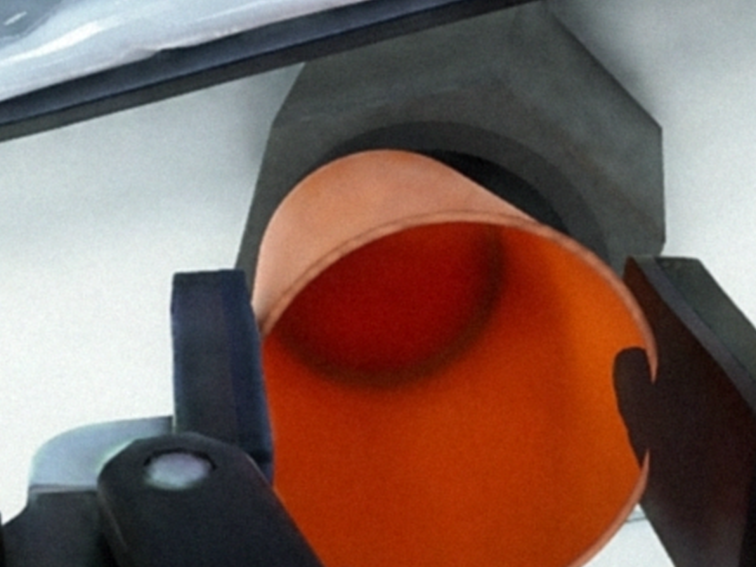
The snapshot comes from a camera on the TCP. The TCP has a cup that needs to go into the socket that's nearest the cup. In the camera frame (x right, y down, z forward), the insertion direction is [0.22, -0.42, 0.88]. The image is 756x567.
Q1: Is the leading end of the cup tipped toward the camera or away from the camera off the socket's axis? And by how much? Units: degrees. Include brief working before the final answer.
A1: Leading end at (379, 267)
50 mm back along its center line: (451, 414)
If it were straight, that would be at (310, 482)
The difference has a component of 91.1 px toward the camera
At about 8.93 px/mm, that's 91.1 / 8.93 = 10.2 mm
Its rear end leans asin(10.2 / 50) = 12° that way, so its leading end points away from the camera
So: 12° away
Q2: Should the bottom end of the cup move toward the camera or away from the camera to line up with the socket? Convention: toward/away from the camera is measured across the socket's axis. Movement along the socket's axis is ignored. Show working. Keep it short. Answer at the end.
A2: Leading end at (379, 267), socket at (433, 284)
Gap along the axis ≈ 6.8 mm
Pushed straight in, it lands at (386, 245)
Its miss has a component of 25.5 px toward the camera
Scale that way ≈ 7.17 px/mm
Offset = 25.5 / 7.17 = 3.6 mm
So: away
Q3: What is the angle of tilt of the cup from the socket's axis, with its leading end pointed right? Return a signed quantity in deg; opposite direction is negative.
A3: -13
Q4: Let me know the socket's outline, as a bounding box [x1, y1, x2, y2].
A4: [290, 149, 580, 410]
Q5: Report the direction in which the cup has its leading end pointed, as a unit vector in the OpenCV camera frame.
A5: [-0.04, -0.29, 0.96]
